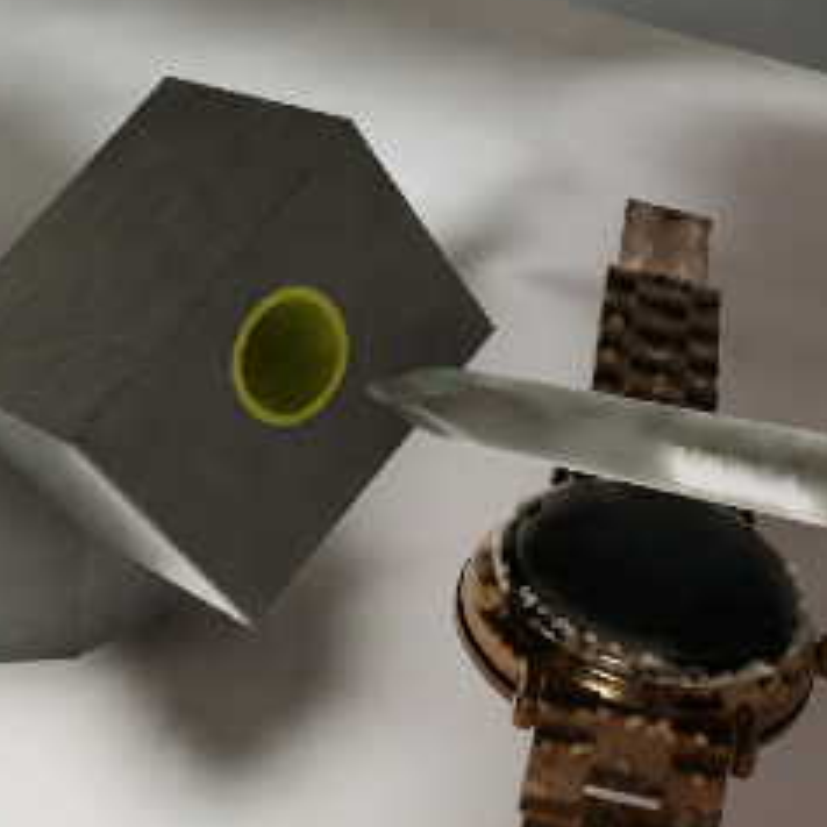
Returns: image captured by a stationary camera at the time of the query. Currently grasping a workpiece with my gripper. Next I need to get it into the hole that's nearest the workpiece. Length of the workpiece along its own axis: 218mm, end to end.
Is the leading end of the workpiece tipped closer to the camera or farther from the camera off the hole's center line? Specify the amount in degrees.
1° farther
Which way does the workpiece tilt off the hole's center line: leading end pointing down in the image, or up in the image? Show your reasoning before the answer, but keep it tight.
Leading end at (370, 387)
30 mm back along its center line: (655, 445)
If it were straight, that would be at (645, 495)
The difference has a component of 49.8 px up in the image
At about 15.13 px/mm, that's 49.8 / 15.13 = 3.3 mm
Its rear end leans asin(3.3 / 30) = 6° that way, so its leading end points down in the image
Final answer: down
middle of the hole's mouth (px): (291, 357)
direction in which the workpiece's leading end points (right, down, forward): [-0.68, -0.21, 0.70]
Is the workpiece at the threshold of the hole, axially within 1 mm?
no
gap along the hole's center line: 10.6 mm
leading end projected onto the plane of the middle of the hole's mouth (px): (291, 356)
